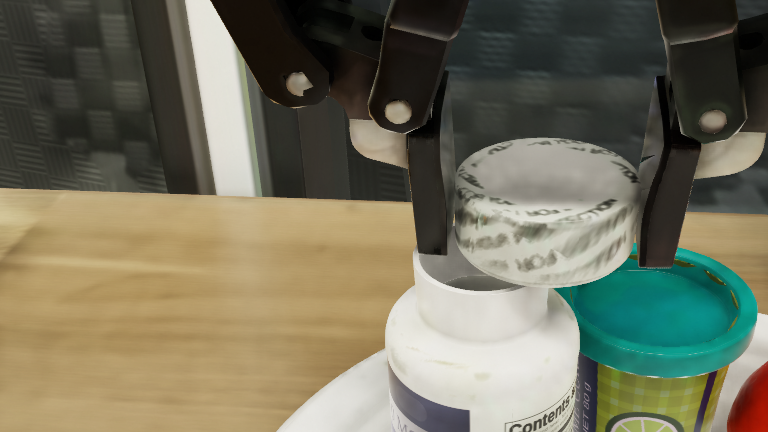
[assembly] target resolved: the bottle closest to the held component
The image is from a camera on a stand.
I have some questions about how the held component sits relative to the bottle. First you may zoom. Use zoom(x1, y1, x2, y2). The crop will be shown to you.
zoom(330, 12, 750, 432)
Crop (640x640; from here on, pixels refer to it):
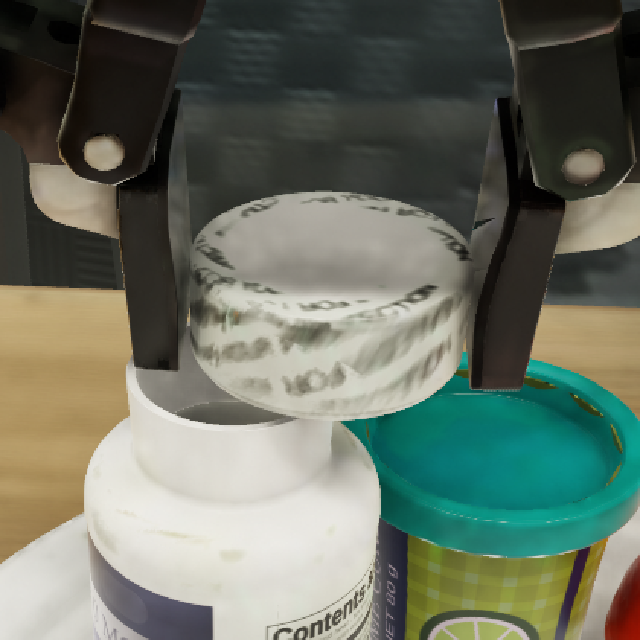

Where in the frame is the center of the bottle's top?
(231, 369)

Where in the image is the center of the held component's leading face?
(322, 350)

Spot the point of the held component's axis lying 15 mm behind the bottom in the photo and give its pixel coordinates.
(328, 260)

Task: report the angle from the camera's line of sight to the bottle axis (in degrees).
57°

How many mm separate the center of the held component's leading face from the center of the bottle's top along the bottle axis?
2.6 mm

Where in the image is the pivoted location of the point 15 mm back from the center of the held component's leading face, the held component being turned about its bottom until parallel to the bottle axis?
(326, 259)

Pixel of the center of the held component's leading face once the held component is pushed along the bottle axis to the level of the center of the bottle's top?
(322, 365)
